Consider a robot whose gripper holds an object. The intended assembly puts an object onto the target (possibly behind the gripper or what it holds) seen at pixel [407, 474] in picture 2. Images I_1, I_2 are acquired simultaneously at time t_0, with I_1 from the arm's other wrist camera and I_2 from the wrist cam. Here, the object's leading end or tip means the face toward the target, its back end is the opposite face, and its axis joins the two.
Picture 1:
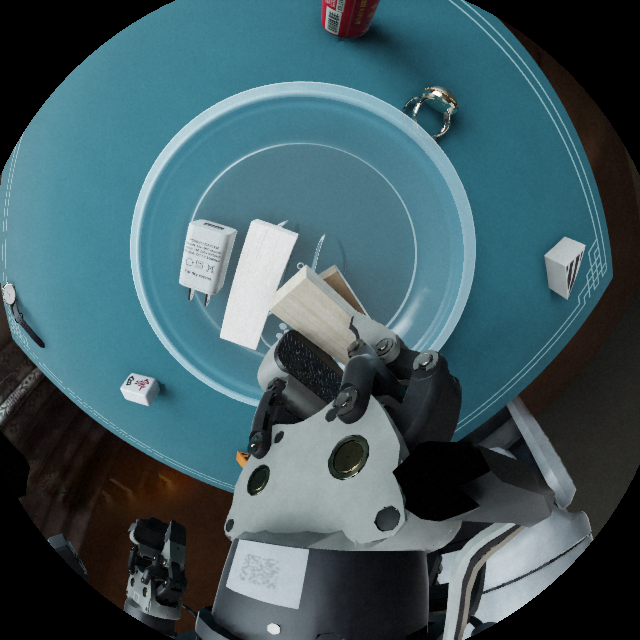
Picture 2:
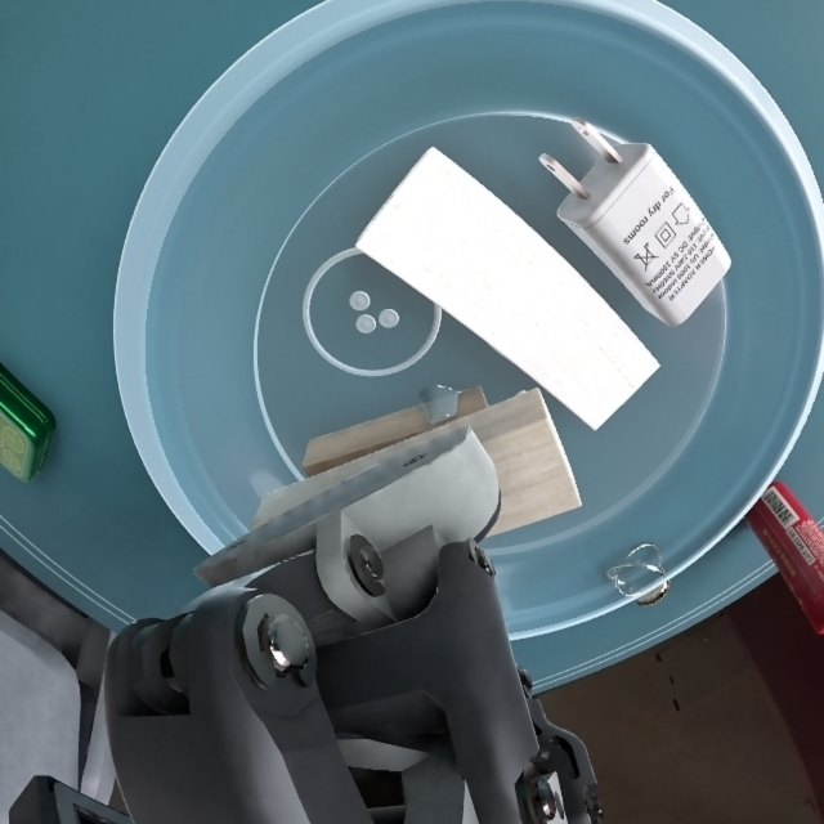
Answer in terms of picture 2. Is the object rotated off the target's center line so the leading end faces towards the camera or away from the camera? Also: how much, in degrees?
Away, 1°

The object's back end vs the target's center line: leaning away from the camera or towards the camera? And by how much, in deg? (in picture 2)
Towards, 1°

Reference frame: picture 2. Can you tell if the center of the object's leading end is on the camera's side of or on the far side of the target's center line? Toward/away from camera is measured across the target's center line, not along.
Camera's side

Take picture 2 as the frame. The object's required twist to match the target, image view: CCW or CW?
CW

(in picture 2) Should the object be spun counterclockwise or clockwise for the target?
Clockwise

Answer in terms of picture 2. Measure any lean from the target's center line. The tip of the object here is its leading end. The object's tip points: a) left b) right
b

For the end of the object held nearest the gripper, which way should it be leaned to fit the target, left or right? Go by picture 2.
right

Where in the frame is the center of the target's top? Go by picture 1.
(341, 316)

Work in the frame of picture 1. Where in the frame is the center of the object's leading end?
(338, 323)

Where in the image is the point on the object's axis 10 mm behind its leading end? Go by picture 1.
(340, 333)

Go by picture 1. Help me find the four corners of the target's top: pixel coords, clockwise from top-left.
(298, 294), (336, 269), (379, 335), (345, 354)

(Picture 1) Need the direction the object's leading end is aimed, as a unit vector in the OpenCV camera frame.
[-0.04, -0.62, 0.78]

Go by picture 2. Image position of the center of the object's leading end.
(407, 486)

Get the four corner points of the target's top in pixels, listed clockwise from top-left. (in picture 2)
(299, 466), (490, 407), (510, 480), (340, 526)

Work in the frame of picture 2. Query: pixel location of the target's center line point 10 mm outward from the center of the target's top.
(408, 497)

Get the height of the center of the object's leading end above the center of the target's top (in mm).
8.4 mm

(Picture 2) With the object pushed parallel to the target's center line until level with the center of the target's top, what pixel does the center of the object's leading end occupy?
(407, 467)

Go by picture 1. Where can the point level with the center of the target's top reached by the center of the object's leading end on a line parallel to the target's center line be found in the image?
(337, 317)

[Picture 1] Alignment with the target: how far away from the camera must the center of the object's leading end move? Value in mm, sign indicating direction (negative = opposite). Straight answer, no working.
-0.2

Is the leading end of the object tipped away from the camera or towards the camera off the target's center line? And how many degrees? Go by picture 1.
Towards, 9°

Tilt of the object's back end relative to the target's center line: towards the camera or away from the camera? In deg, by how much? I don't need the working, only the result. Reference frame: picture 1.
Away, 9°
